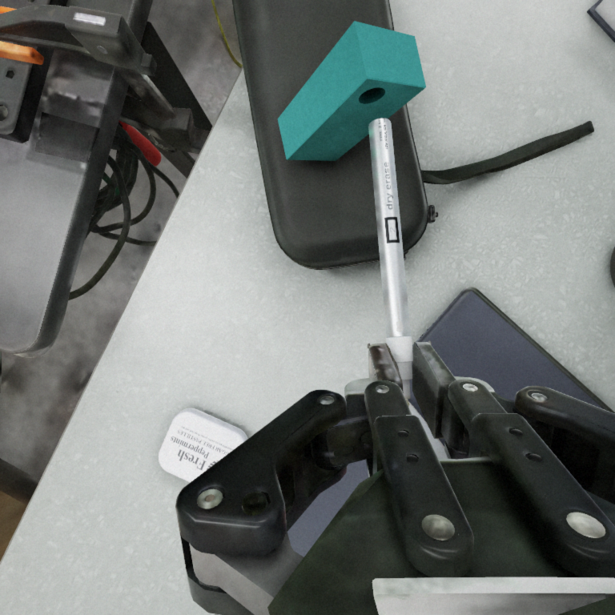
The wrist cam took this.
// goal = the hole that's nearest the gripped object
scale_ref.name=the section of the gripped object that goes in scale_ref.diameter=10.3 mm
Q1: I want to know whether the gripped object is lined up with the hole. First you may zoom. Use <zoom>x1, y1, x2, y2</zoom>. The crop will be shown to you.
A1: <zoom>300, 50, 440, 190</zoom>
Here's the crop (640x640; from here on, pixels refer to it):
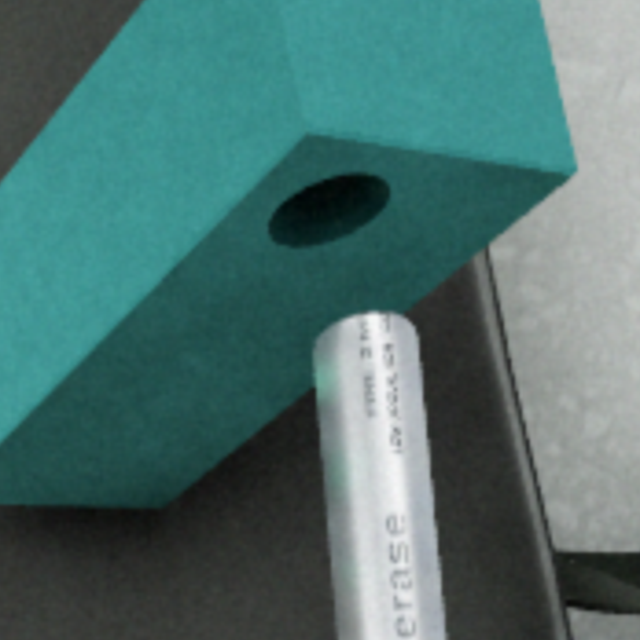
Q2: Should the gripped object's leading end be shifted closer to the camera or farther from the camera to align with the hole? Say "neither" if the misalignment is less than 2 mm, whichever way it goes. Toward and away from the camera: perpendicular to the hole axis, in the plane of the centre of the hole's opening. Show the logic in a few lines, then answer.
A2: Leading end at (364, 337), hole at (328, 211)
Gap along the axis ≈ 12.1 mm
Pushed straight in, it lands at (338, 222)
Its miss has a component of 13.2 px farther from the camera
Scale that way ≈ 4.91 px/mm
Offset = 13.2 / 4.91 = 2.7 mm
=> Closer
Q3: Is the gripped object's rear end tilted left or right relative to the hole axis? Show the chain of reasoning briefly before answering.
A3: Leading end at (364, 337)
20 mm back along its center line: (381, 524)
If it were straight, that would be at (407, 529)
The difference has a component of 24.4 px left
At about 10.45 px/mm, that's 24.4 / 10.45 = 2.3 mm
Its rear end leans asin(2.3 / 20) = 7° that way, so its leading end points right
=> Left
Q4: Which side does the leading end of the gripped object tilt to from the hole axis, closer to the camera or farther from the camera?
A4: Farther
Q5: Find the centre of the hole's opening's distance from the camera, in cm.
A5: 20.4 cm
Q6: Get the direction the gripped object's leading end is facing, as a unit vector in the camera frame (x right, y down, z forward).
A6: [-0.06, -0.99, 0.12]
